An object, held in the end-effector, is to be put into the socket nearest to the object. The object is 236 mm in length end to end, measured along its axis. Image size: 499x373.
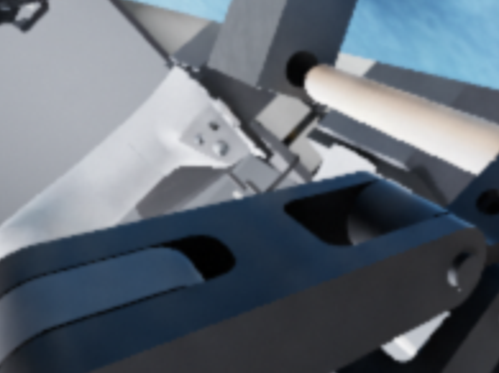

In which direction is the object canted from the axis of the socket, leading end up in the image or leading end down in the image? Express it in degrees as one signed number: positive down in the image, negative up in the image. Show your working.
Leading end at [316, 80]
50 mm back along its center line: [396, 112]
If it were straight, that would be at [397, 108]
The difference has a component of 4.9 px down in the image
At about 3.02 px/mm, that's 4.9 / 3.02 = 1.6 mm
Its back end leans asin(1.6 / 50) = 2° that way, so its leading end points up in the image
Answer: -2

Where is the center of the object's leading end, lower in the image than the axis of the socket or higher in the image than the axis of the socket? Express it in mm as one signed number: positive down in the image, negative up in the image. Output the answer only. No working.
2.3

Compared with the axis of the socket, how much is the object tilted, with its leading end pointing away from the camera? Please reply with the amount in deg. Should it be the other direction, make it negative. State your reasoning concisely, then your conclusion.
Leading end at [316, 80]
50 mm back along its center line: [396, 112]
If it were straight, that would be at [397, 108]
The difference has a component of 0.3 px toward the camera
At about 2.15 px/mm, that's 0.3 / 2.15 = 0.1 mm
Its back end leans asin(0.1 / 50) = 0° that way
Answer: 0

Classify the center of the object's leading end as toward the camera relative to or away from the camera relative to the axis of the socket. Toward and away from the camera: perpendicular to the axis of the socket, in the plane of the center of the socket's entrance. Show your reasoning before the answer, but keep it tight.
Leading end at [316, 80], socket at [302, 69]
Gap along the axis ≈ 5.2 mm
Pushed straight in, it lands at [309, 77]
Its miss has a component of 9.4 px away from the camera
Scale that way ≈ 2.03 px/mm
Offset = 9.4 / 2.03 = 4.6 mm
Answer: away
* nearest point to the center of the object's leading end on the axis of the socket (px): [309, 71]
